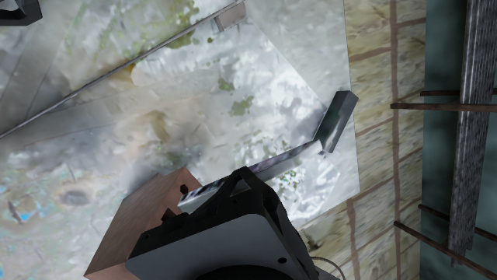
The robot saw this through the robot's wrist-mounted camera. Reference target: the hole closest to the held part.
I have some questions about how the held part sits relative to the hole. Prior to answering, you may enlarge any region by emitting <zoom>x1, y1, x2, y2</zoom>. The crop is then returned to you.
<zoom>120, 170, 230, 280</zoom>
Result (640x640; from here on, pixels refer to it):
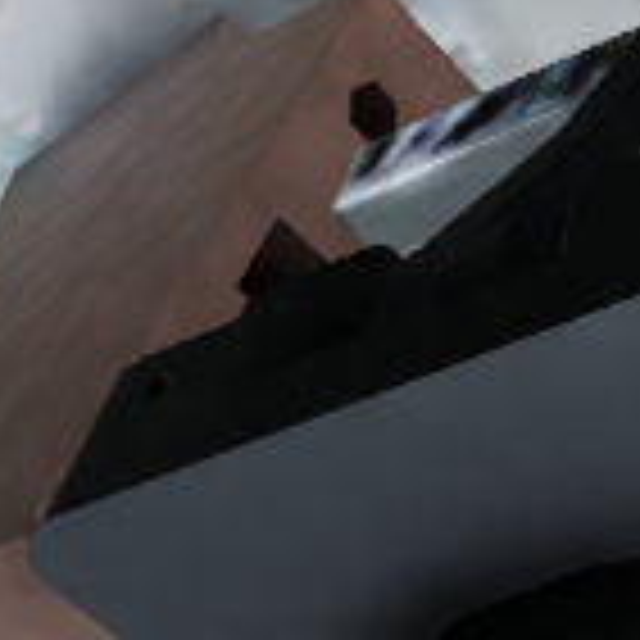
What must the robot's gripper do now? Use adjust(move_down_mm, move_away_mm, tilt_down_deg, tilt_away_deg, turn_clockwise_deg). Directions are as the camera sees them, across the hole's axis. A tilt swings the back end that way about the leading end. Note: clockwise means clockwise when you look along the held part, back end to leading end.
adjust(6.1, 9.2, 0, -8, 0)
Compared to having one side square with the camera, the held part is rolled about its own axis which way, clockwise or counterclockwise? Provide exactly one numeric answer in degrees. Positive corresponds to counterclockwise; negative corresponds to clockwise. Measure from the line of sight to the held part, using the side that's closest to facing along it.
+34
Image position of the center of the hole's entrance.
(286, 276)
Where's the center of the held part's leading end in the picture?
(367, 205)
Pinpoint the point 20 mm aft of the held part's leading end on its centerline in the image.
(463, 163)
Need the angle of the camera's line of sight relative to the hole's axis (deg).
43
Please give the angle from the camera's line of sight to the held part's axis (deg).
55
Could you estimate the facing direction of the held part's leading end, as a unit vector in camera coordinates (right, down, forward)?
[-0.89, 0.42, 0.19]
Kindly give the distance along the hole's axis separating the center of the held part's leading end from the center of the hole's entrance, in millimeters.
32.2
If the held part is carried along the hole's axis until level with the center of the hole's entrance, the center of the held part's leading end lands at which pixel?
(238, 259)
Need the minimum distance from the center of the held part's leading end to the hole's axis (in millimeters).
11.1
